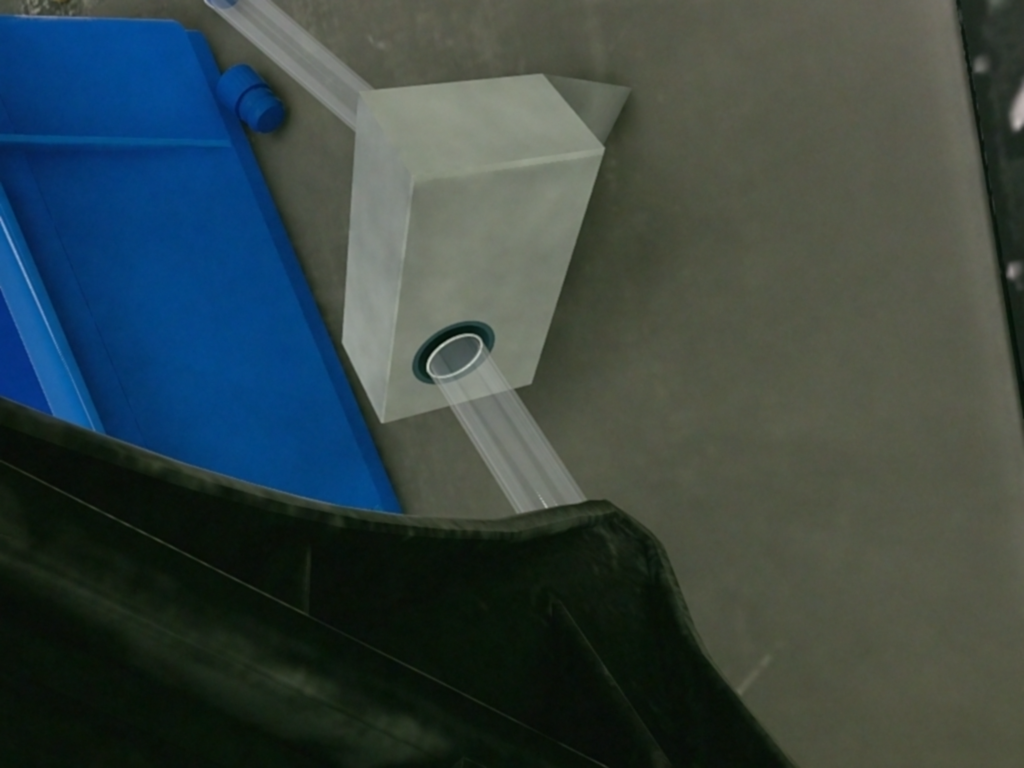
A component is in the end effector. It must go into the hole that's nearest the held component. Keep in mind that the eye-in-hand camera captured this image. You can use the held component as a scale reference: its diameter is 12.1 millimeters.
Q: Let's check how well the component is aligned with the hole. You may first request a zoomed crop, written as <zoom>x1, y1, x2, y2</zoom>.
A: <zoom>300, 280, 580, 560</zoom>
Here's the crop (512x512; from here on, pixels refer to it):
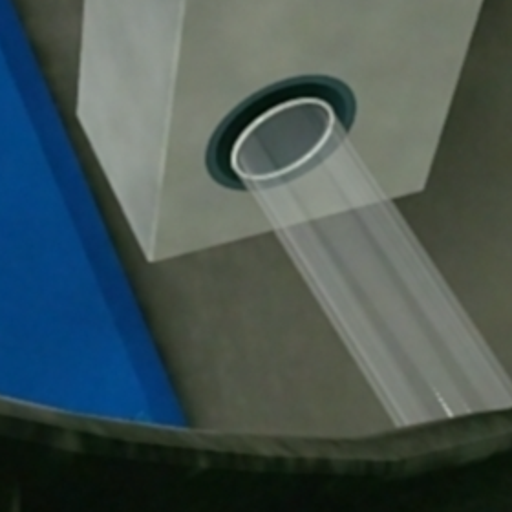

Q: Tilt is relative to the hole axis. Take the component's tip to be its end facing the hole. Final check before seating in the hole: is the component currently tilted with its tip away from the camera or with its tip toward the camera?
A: It is tilted with its tip 3.5° toward the camera.

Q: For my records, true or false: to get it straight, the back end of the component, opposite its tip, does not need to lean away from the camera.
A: True
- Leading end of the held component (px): (282, 138)
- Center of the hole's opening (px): (281, 134)
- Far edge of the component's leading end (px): (297, 163)
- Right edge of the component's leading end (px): (331, 108)
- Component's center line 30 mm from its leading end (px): (424, 359)
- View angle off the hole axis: 54.9°
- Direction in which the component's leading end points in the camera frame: [-0.49, -0.73, 0.47]

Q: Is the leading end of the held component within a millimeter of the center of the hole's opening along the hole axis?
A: Yes
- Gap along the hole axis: 0.8 mm
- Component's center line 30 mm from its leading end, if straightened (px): (409, 359)
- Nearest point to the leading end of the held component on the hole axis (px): (285, 139)
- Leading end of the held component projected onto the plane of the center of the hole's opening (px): (279, 133)
